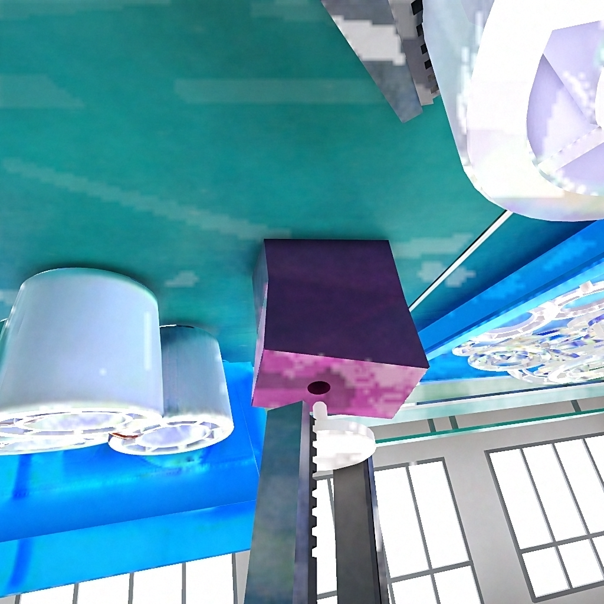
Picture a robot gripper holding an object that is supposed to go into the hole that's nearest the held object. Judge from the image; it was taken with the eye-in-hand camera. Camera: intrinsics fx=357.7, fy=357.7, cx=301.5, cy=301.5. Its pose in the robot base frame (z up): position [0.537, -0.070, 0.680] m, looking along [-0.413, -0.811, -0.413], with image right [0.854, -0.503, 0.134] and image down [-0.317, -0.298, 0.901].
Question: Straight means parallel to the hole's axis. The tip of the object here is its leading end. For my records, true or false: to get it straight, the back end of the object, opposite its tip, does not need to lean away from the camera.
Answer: True
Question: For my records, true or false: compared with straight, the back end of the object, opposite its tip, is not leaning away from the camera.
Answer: False
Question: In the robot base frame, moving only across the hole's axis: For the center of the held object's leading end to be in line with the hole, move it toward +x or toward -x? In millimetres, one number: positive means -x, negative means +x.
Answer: -4
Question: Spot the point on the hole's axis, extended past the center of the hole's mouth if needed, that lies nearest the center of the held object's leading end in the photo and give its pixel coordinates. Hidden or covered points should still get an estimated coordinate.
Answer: (319, 390)
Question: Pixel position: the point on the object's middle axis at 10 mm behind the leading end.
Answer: (321, 432)
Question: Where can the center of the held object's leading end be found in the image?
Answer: (319, 403)
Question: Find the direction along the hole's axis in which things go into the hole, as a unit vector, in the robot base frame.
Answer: [-0.12, -0.39, -0.91]
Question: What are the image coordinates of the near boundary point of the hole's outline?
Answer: (318, 381)
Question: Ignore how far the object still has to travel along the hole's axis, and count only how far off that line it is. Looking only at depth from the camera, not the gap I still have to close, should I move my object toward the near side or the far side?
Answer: Toward the near side.
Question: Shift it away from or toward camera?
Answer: Toward
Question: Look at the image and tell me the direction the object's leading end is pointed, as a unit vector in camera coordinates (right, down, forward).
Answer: [-0.04, -0.73, 0.68]
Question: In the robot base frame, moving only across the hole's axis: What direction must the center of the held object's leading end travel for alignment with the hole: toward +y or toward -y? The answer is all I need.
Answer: +y
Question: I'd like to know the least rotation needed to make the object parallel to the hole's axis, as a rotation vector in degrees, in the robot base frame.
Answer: [-5, 2, 0]
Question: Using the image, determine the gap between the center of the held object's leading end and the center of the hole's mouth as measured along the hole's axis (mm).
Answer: 1
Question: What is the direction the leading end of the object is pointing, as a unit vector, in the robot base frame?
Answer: [-0.09, -0.31, -0.95]
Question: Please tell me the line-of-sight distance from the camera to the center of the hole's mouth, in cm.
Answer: 12.0 cm
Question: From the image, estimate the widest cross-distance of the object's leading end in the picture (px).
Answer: 14
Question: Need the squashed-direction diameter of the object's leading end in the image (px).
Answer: 6
